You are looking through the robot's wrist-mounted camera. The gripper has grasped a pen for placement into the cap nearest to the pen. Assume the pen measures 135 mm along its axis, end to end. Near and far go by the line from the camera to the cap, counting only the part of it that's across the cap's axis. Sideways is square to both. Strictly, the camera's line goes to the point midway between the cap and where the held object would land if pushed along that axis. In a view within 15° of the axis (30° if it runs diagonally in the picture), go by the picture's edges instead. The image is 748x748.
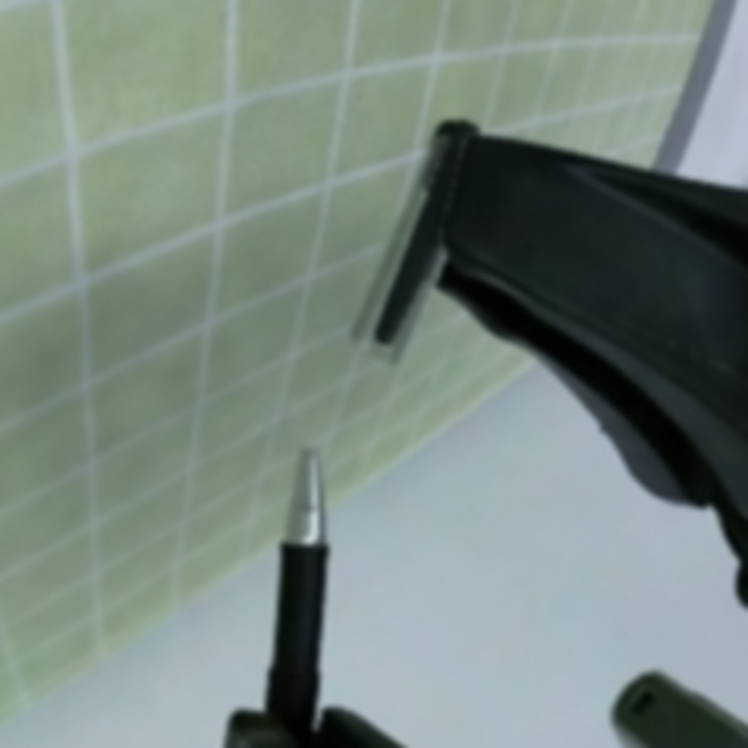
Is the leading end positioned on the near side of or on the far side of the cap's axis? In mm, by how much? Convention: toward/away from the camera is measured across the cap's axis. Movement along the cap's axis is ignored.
Hard to tell from this view: somewhere between 6 mm to the near side and 5 mm to the far side. A closer look or another angle would help.
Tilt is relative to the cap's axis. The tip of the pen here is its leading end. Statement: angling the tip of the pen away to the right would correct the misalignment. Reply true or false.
true
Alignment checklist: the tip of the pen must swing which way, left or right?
right
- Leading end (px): [308, 448]
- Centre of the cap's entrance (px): [373, 350]
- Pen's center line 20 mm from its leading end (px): [303, 571]
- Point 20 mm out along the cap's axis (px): [321, 460]
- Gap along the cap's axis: 19 mm
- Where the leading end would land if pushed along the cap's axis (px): [357, 345]
